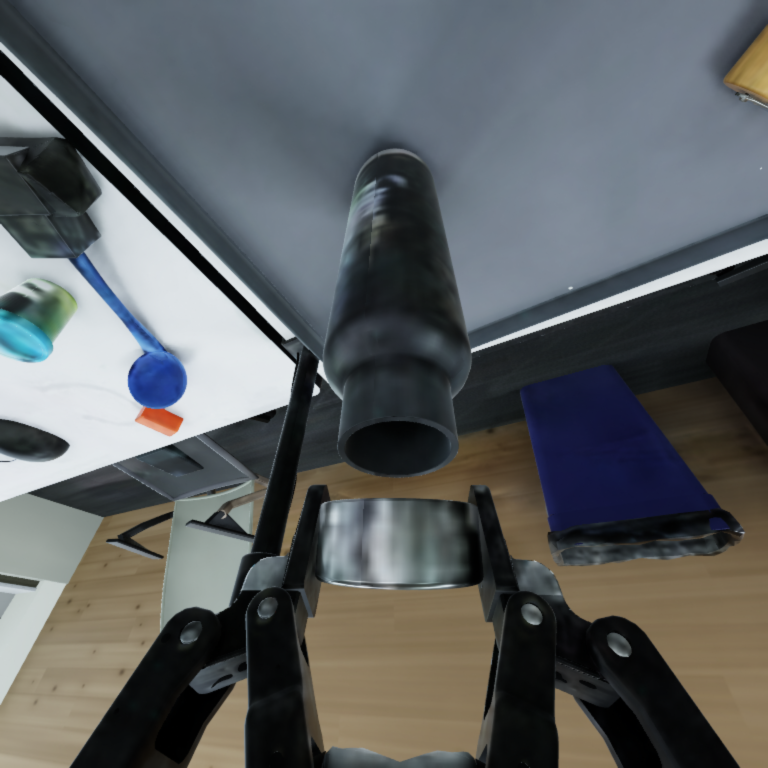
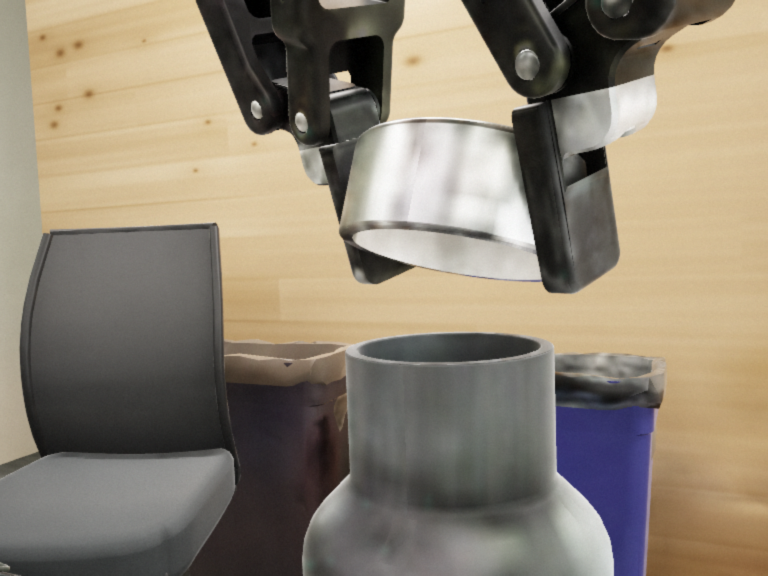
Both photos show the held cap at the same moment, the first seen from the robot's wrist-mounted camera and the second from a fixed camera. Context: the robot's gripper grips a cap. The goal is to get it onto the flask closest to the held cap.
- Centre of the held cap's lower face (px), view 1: (398, 505)
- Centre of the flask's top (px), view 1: (397, 451)
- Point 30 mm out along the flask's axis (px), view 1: (399, 529)
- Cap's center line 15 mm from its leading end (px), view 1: (398, 551)
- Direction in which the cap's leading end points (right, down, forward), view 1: [0.01, -0.91, 0.41]
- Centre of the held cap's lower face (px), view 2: (455, 257)
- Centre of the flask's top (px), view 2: (448, 345)
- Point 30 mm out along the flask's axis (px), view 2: (443, 216)
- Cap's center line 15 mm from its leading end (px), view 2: (466, 195)
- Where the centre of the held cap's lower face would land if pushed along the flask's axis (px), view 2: (458, 343)
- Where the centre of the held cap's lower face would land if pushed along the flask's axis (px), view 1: (397, 455)
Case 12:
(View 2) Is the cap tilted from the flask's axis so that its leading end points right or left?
Left
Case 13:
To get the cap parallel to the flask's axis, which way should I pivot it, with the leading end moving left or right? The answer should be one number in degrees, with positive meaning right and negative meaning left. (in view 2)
11.6
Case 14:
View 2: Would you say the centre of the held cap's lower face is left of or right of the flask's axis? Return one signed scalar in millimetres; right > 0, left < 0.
2.5
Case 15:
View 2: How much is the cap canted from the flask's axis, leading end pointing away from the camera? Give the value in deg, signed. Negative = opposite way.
-11.5
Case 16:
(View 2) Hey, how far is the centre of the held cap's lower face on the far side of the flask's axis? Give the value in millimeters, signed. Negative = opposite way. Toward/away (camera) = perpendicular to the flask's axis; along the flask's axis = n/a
2.5
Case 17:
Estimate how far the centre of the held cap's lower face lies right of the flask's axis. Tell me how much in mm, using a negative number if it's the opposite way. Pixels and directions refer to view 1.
-0.1
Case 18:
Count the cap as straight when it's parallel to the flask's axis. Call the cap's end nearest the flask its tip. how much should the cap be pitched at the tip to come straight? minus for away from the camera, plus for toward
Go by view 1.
-16.3°
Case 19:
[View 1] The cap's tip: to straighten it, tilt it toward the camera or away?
Away, by 16.3°.
